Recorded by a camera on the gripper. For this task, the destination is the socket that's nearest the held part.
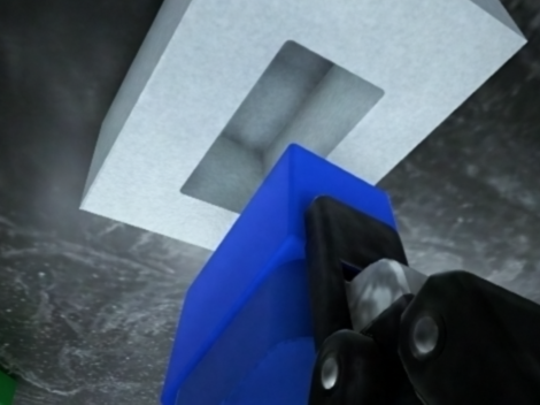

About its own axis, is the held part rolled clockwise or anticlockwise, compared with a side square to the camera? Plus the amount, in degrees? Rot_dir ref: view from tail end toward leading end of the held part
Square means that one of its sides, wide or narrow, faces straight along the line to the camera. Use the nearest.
Clockwise, 29°

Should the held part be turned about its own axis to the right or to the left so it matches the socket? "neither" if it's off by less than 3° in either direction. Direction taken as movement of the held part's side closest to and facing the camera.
neither

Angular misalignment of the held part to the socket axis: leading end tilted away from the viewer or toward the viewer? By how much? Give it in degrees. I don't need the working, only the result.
Away, 14°

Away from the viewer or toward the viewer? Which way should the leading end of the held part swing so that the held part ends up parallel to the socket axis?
Toward

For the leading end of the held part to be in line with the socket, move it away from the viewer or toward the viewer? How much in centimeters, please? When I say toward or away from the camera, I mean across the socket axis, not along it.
Toward, 1.8 cm

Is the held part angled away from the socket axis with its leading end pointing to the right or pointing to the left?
Right

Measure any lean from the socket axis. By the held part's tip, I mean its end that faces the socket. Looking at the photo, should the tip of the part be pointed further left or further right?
It should be pointed further left.

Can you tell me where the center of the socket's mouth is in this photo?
(274, 145)

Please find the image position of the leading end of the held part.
(280, 248)

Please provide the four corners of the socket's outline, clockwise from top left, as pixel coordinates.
(288, 37), (387, 91), (265, 223), (178, 192)

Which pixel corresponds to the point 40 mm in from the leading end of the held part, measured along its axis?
(276, 362)

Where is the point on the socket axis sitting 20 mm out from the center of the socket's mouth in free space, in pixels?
(278, 195)

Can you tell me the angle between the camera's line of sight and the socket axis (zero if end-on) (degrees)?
42°

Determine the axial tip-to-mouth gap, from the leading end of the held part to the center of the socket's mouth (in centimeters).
2.4 cm

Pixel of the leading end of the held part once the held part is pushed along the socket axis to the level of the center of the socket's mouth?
(276, 186)
